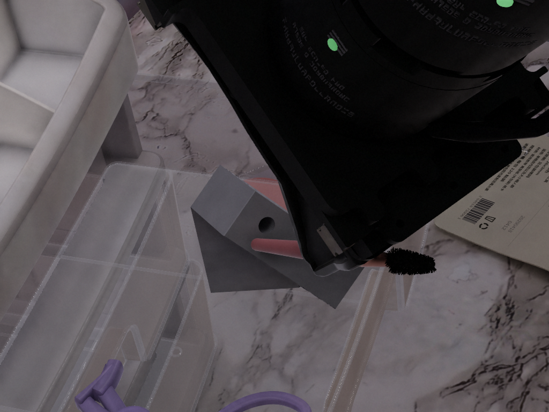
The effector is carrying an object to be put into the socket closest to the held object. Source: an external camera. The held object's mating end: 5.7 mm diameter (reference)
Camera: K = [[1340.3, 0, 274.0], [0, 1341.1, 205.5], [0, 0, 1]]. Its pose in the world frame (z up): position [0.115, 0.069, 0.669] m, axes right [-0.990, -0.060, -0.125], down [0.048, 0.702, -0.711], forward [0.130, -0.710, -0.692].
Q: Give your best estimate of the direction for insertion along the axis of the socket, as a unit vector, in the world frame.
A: [0.47, -0.80, -0.38]

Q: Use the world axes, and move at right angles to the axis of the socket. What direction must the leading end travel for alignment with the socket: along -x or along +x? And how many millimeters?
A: 5.5 mm -x

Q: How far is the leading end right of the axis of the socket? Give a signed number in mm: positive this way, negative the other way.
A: -5.7

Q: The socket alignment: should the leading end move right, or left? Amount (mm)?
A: 5.7 mm right

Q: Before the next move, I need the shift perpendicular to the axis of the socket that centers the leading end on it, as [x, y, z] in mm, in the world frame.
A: [-5.5, -4.9, 3.6]

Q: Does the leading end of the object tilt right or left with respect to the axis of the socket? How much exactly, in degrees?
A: 7 deg left

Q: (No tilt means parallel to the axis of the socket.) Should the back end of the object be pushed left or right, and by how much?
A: Left, 7°

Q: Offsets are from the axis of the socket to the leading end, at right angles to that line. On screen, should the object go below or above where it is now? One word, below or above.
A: above

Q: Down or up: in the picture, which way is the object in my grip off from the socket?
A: down

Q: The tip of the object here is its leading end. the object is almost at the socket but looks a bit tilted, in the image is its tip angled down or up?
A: its tip is angled down.

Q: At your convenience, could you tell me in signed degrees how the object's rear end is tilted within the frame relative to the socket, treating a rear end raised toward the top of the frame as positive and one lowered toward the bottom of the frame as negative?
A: +14°
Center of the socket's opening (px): (266, 225)
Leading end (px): (255, 244)
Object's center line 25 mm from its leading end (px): (286, 247)
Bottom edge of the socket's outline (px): (266, 233)
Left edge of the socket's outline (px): (258, 226)
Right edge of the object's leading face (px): (261, 243)
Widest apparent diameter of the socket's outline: 18 px
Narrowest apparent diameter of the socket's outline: 16 px
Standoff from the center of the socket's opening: 3.0 mm
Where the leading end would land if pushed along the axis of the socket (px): (252, 242)
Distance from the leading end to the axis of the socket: 8.3 mm
